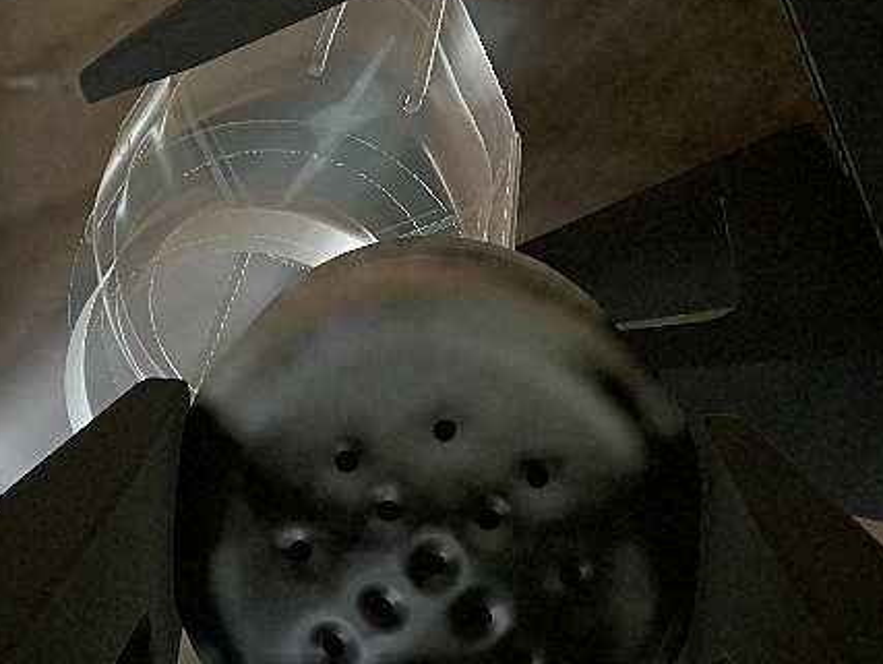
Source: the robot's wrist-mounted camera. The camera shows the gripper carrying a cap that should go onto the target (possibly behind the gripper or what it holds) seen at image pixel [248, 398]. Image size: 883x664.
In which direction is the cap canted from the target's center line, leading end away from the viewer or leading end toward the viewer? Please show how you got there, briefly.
Leading end at (432, 461)
20 mm back along its center line: (433, 554)
If it were straight, that would be at (424, 615)
The difference has a component of 58.2 px toward the viewer
At about 14.63 px/mm, that's 58.2 / 14.63 = 4.0 mm
Its tail end leans asin(4.0 / 20) = 12° that way, so its leading end points away from the viewer
So: away
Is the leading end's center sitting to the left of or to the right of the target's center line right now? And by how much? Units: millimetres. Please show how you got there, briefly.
Leading end at (432, 461), target at (248, 398)
Gap along the axis ≈ 9.7 mm
Pushed straight on, it lands at (435, 404)
Its miss has a component of 184.3 px to the right
Scale that way ≈ 12.56 px/mm
Offset = 184.3 / 12.56 = 14.7 mm
So: 14.7 mm right
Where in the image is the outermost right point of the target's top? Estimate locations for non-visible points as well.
(434, 434)
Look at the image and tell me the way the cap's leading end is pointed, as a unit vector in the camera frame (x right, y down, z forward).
[0.05, -0.09, 0.99]
